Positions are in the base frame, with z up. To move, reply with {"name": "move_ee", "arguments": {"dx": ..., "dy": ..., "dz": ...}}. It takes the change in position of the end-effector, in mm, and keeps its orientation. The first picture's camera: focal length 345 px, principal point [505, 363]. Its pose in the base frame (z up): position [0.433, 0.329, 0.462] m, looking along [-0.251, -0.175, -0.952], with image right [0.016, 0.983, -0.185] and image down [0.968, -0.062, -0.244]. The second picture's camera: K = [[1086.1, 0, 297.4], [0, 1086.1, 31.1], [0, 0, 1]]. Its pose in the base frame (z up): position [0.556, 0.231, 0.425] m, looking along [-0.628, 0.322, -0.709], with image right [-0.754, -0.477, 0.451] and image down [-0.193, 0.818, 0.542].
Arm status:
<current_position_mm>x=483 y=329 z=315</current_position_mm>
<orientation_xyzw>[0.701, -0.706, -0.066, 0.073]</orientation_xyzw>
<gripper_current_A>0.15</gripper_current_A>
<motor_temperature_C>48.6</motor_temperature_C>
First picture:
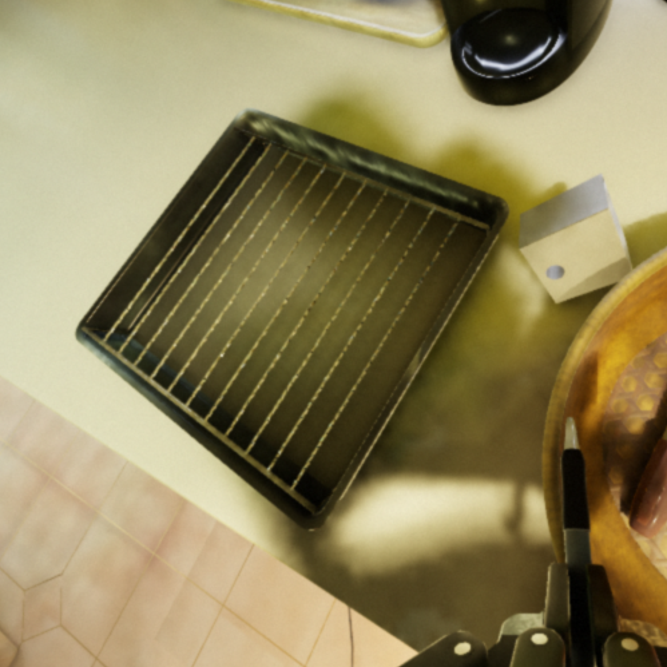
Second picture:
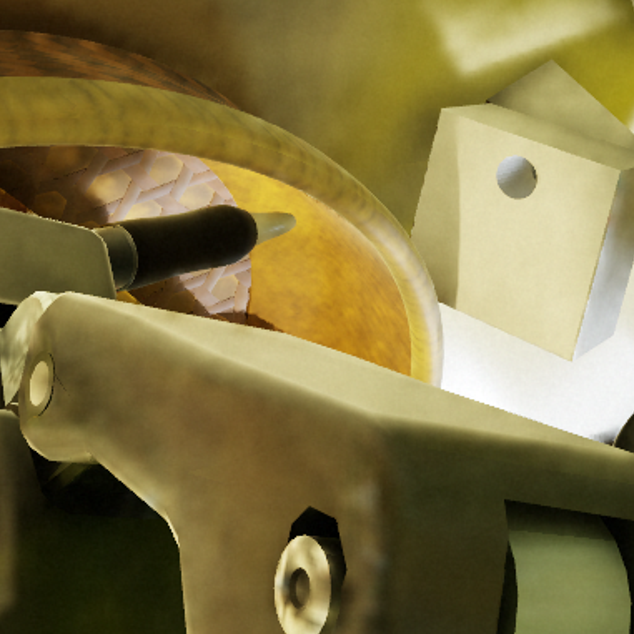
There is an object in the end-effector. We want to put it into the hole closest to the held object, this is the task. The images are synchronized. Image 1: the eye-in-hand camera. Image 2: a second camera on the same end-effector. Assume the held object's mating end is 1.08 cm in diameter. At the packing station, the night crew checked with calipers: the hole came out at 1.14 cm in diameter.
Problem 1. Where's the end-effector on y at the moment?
329 mm
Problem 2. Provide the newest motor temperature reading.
48.6 C
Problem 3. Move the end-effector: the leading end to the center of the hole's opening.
{"name": "move_ee", "arguments": {"dx": -90, "dy": -3, "dz": -24}}
